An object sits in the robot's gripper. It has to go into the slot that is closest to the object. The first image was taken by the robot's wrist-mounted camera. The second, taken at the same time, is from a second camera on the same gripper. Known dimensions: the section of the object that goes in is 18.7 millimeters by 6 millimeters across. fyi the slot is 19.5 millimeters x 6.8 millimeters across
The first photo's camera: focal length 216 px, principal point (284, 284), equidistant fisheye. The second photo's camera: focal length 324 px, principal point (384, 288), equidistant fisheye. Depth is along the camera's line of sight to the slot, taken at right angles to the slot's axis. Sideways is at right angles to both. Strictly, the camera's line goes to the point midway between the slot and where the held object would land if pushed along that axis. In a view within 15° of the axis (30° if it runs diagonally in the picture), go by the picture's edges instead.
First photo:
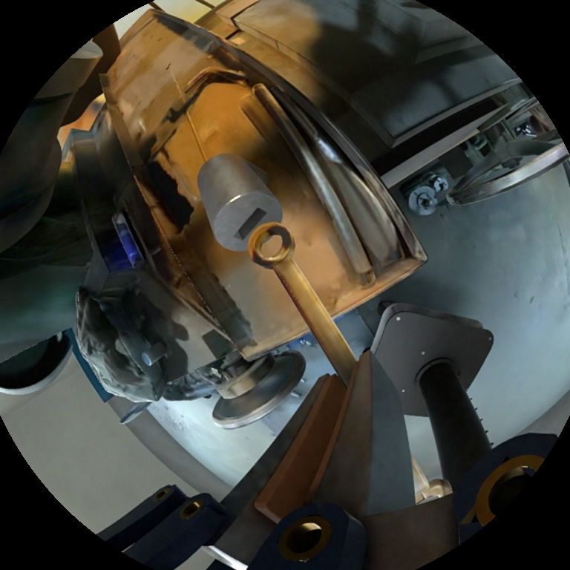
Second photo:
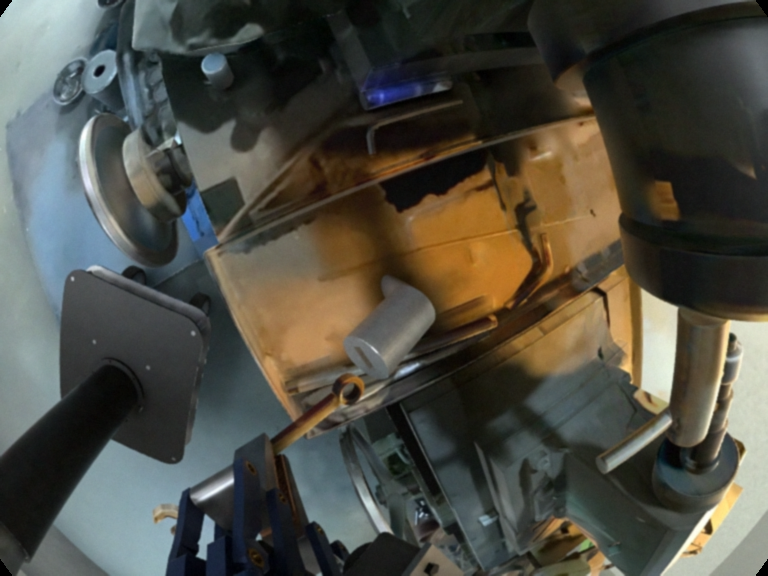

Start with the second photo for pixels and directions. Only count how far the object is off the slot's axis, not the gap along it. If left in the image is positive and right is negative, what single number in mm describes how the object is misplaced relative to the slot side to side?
-6 mm
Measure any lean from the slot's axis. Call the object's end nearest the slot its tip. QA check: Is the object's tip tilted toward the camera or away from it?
The tip is tilted 8° toward the camera.
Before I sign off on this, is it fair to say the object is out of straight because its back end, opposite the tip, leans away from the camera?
Yes
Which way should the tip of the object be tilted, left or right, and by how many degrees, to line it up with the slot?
Left, 8 degrees
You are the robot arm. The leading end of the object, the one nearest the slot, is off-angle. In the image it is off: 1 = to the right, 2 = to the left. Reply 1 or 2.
1
